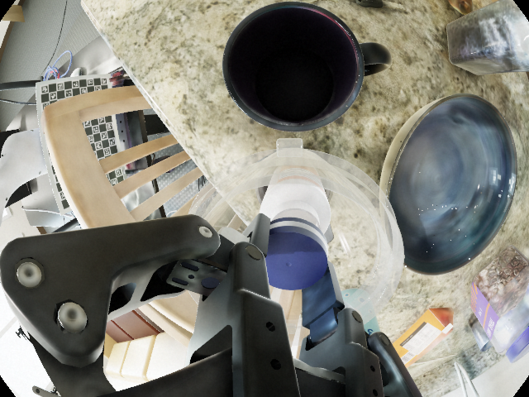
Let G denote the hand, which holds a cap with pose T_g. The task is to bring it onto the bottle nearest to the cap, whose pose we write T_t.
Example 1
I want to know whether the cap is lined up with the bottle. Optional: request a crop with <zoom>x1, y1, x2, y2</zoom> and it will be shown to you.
<zoom>240, 190, 370, 320</zoom>
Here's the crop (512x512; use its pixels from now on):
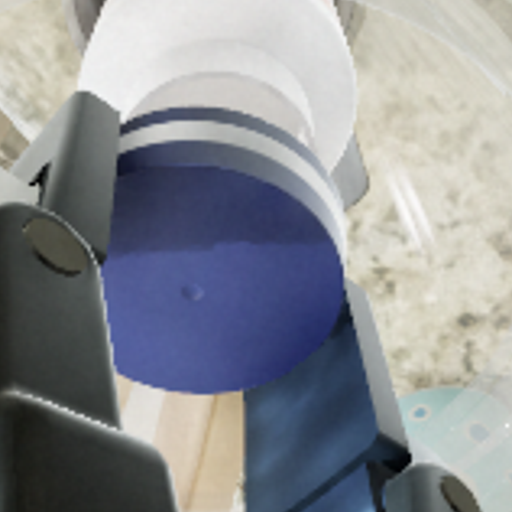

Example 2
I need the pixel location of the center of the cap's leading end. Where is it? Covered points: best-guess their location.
(200, 230)

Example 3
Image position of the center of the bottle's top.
(215, 164)

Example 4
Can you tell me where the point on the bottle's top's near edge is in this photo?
(219, 69)

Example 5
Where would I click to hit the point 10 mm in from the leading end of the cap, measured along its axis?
(194, 275)

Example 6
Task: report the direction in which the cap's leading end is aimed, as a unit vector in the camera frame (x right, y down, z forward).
[0.18, -0.40, 0.90]

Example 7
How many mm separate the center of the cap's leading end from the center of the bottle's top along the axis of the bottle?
16 mm

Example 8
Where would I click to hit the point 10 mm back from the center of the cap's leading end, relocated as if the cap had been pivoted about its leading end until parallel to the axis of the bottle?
(197, 273)

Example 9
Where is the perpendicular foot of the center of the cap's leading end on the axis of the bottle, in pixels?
(213, 222)

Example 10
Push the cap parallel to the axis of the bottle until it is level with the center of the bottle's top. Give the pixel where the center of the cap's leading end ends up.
(204, 172)

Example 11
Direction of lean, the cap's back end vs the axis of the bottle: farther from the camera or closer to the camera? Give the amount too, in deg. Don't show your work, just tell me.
Farther, 2°

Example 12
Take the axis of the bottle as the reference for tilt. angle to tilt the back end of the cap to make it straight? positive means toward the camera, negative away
+2°

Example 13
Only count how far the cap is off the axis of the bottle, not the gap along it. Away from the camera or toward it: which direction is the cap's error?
Away from the camera.

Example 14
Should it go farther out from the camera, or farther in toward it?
Farther in toward the camera, 1 mm.

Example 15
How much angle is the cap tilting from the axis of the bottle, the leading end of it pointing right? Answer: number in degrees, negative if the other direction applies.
2

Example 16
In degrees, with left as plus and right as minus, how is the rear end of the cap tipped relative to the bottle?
+2°

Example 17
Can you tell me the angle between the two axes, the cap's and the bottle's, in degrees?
3°

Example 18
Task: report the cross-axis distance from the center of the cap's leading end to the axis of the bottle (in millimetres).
2 mm
